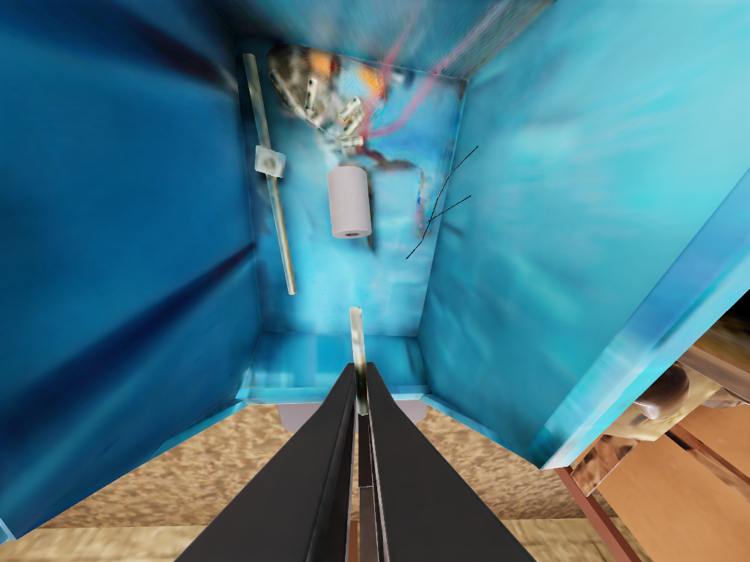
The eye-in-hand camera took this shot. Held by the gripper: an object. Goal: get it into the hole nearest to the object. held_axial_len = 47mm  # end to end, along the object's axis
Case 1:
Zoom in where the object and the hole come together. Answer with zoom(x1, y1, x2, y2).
zoom(260, 210, 440, 390)
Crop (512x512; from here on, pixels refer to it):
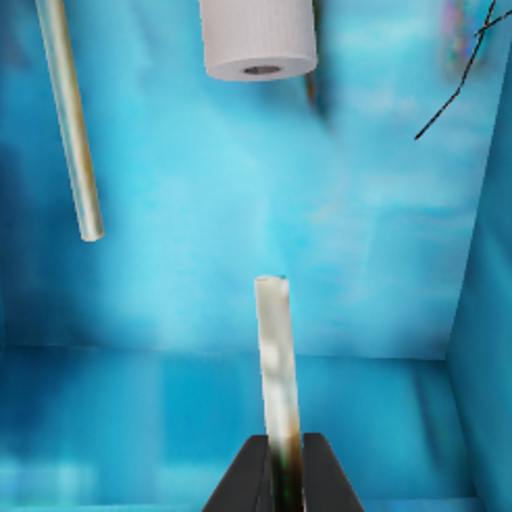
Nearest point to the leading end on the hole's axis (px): (279, 271)
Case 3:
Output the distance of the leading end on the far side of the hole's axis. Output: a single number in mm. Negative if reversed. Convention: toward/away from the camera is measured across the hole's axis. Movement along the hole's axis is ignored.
-6.2
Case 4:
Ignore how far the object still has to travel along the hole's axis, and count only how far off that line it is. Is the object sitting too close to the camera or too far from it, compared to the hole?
Too close
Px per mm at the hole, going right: 6.0
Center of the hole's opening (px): (262, 70)
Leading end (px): (270, 276)
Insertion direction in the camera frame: [-0.09, -1.00, 0.00]
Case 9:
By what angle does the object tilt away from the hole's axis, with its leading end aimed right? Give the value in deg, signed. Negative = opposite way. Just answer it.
0
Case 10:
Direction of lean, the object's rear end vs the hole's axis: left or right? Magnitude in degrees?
0 degrees
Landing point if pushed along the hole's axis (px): (251, 62)
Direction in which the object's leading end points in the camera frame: [-0.08, -1.00, 0.01]
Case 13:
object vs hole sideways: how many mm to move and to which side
1.5 mm, right
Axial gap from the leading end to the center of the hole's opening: 33.7 mm
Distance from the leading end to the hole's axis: 6.4 mm
